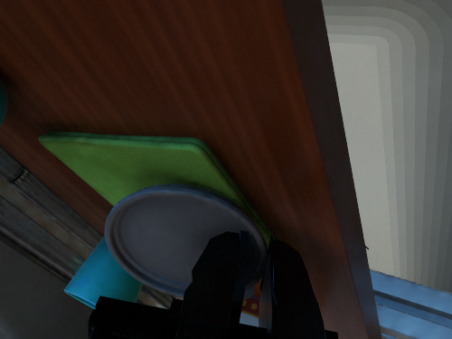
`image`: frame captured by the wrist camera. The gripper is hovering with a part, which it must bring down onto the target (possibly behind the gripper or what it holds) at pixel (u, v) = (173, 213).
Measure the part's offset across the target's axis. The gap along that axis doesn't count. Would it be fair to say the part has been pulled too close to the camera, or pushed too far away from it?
pulled

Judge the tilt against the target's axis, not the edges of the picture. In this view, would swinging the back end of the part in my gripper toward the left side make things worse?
No

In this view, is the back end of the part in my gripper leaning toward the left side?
No

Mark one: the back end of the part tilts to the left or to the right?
right

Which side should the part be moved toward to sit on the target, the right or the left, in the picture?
left

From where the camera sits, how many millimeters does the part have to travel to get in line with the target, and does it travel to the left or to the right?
10.3 mm, to the left

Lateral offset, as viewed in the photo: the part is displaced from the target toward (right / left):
Right

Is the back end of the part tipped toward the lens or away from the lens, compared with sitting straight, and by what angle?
Toward the lens, 24.6°

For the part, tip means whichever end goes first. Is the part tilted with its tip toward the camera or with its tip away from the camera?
It's tilted 24.6° with its tip away from the camera.

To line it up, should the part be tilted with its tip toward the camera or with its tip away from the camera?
Tilt it 24.6° with its tip toward the camera.
